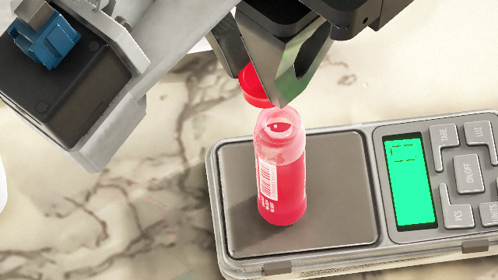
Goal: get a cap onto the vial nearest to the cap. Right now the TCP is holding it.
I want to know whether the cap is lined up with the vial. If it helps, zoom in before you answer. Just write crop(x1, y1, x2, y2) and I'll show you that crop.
crop(210, 50, 330, 170)
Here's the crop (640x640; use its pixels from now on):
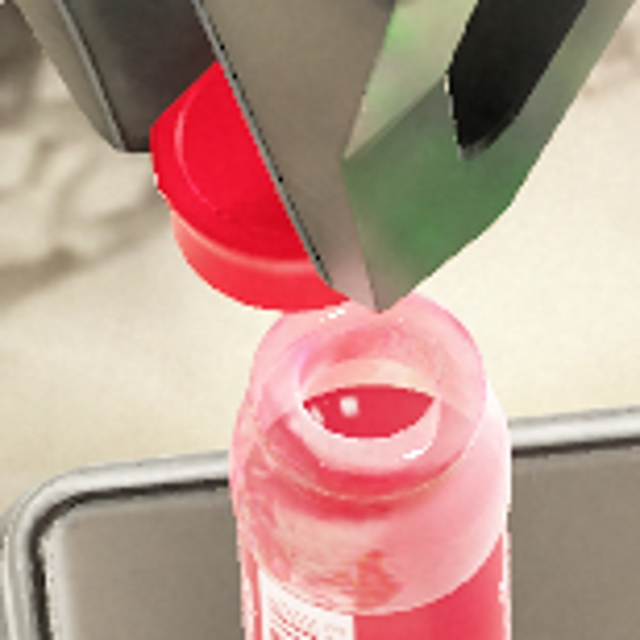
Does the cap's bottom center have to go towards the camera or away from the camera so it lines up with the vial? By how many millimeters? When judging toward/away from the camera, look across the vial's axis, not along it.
Towards, 7 mm
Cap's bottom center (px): [293, 213]
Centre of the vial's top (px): [366, 375]
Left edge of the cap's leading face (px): [170, 218]
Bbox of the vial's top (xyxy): [249, 276, 486, 475]
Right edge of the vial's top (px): [485, 370]
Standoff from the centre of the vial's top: 10 mm
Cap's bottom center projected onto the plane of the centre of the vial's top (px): [297, 293]
